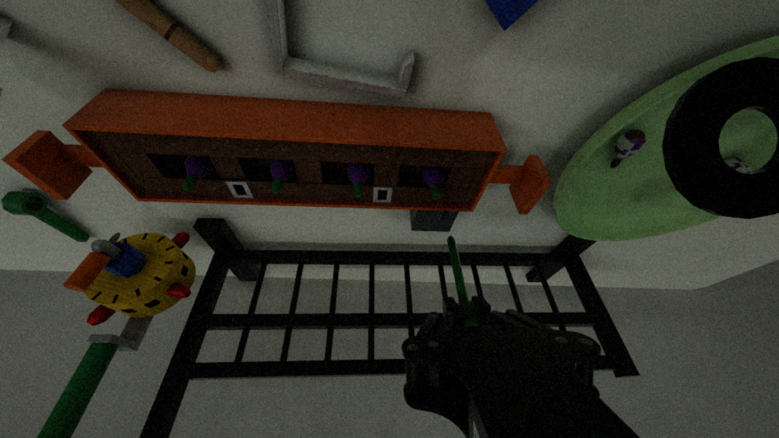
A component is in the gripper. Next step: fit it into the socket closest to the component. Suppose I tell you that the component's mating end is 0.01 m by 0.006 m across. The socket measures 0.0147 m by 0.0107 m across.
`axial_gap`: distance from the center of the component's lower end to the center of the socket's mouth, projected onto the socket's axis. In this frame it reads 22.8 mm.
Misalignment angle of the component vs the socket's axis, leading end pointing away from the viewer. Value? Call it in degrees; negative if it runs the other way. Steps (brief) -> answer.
Leading end at [450, 237]
50 mm back along its center line: [461, 291]
If it were straight, that would be at [461, 293]
The difference has a component of 1.8 px toward the viewer
At about 0.49 px/mm, that's 1.8 / 0.49 = 3.7 mm
Its rear end leans asin(3.7 / 50) = 4° that way, so its leading end points away from the viewer
Final answer: 4
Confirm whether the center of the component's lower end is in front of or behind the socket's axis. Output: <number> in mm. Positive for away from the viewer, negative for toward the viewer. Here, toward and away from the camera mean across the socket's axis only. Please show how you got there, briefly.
Leading end at [450, 237], socket at [447, 215]
Gap along the axis ≈ 22.8 mm
Pushed straight in, it lands at [446, 216]
Its miss has a component of 1.2 px away from the viewer
Scale that way ≈ 0.64 px/mm
Offset = 1.2 / 0.64 = 1.9 mm
Final answer: 1.9
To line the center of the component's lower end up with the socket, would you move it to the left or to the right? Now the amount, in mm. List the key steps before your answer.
Leading end at [450, 237], socket at [447, 215]
Gap along the axis ≈ 22.8 mm
Pushed straight in, it lands at [446, 216]
Its miss has a component of 0.9 px to the left
Scale that way ≈ 1.12 px/mm
Offset = 0.9 / 1.12 = 0.8 mm
Final answer: right, 0.8 mm
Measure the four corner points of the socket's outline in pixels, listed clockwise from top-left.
[443, 210], [455, 210], [450, 220], [439, 219]
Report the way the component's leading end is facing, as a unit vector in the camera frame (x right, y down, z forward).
[-0.02, -0.75, 0.66]
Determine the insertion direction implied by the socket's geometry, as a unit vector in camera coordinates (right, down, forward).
[-0.03, -0.80, 0.60]
